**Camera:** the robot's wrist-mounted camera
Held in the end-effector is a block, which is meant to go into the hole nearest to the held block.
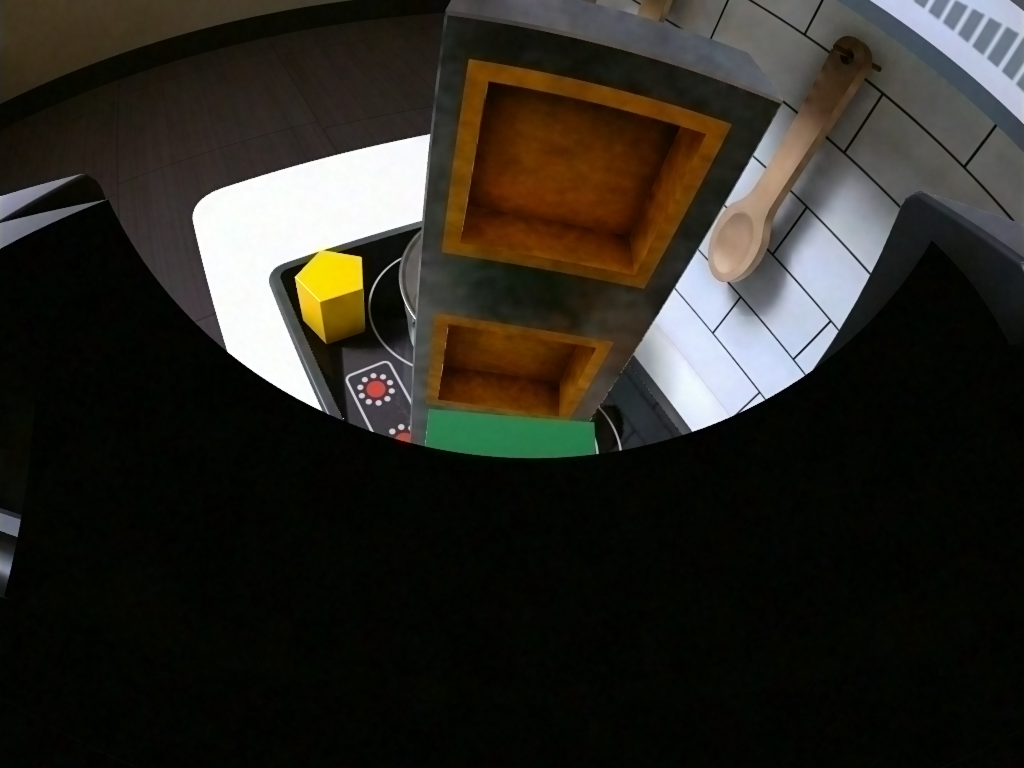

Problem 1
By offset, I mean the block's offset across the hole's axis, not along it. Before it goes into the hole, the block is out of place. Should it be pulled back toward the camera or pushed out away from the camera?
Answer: Pushed out
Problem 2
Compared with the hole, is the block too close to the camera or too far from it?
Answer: Too close
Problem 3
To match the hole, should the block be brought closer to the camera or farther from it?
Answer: Farther
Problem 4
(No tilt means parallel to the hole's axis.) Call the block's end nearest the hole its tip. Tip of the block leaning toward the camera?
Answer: Yes
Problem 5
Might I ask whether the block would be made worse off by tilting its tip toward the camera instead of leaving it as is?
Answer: Yes
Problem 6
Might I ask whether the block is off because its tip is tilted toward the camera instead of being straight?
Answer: Yes
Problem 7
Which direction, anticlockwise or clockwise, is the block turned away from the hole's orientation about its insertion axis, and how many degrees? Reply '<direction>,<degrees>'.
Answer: anticlockwise,4
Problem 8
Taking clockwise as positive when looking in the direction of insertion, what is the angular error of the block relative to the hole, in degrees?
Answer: -4°
